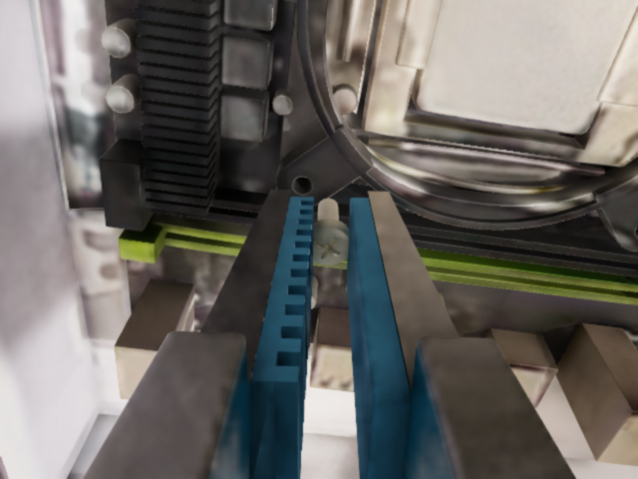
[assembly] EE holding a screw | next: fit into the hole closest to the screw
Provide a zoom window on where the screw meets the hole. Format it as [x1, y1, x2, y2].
[260, 130, 400, 270]
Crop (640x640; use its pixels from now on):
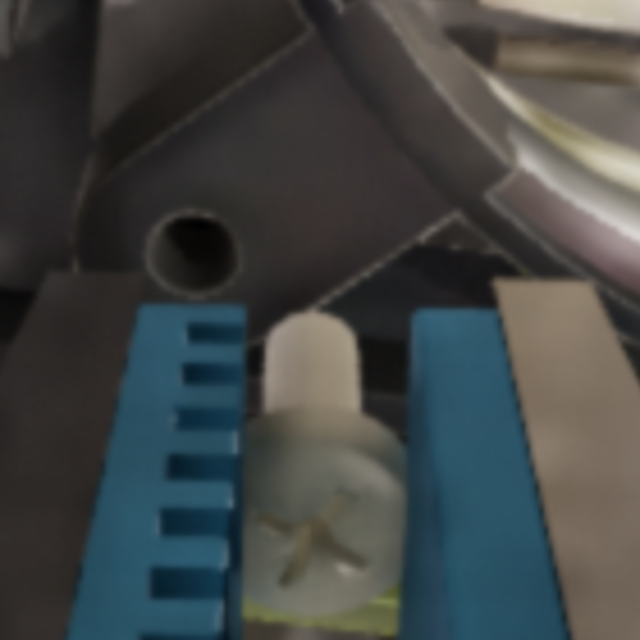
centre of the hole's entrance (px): (193, 254)
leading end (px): (311, 348)
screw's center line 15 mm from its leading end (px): (312, 536)
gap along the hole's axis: 13.2 mm
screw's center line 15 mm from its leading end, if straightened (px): (304, 541)
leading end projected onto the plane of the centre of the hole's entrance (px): (316, 214)
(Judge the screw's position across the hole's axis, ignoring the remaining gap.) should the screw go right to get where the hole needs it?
no
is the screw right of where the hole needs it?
yes
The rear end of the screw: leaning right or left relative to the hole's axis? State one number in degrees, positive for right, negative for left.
1
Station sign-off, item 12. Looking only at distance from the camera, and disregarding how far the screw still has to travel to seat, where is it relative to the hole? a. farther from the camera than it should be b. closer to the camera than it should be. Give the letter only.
b
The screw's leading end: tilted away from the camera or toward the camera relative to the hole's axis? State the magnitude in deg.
away, 1 degree
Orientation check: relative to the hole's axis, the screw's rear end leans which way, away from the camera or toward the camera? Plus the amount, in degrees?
toward, 1 degree
